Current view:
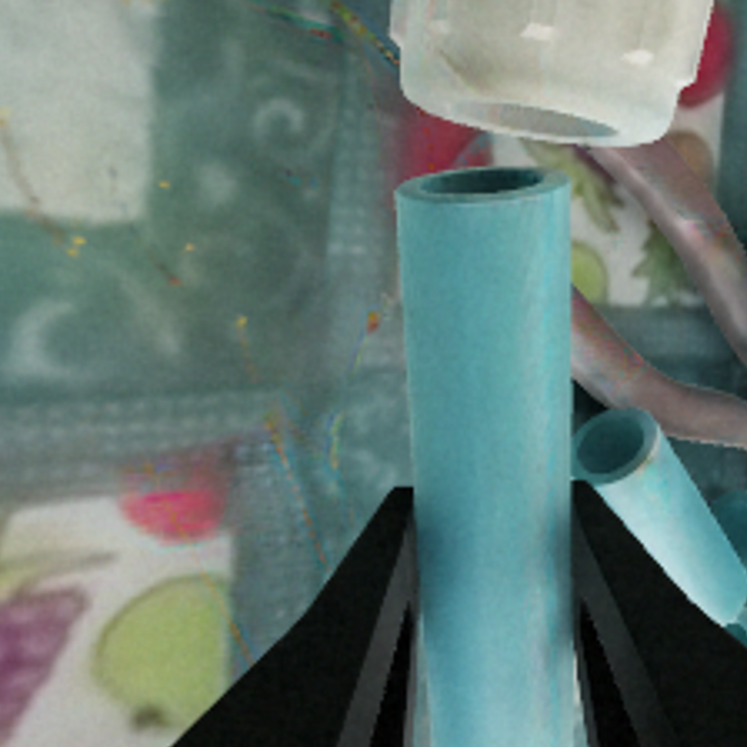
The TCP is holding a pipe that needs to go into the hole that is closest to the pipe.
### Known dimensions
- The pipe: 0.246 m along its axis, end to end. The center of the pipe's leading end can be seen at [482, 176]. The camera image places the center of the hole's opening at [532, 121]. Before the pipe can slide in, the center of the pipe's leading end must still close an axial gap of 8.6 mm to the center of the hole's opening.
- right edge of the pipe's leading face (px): [571, 174]
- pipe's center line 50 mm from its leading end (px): [493, 537]
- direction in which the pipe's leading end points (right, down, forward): [-0.03, -0.96, -0.28]
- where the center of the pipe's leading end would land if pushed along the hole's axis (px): [494, 103]
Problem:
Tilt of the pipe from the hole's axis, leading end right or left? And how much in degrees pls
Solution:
left, 11 deg
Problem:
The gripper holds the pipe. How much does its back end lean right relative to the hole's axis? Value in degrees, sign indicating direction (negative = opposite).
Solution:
11
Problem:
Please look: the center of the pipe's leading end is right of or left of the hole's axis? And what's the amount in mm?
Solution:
left, 5.0 mm
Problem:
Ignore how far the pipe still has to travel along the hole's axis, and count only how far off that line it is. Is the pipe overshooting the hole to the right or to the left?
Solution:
left
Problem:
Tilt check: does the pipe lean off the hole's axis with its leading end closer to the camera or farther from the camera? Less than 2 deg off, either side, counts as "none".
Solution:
closer
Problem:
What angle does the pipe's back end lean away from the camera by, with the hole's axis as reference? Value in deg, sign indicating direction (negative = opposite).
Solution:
13
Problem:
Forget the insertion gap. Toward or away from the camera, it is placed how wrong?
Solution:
Too much toward the camera
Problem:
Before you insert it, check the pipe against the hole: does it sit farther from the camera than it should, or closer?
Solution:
Closer
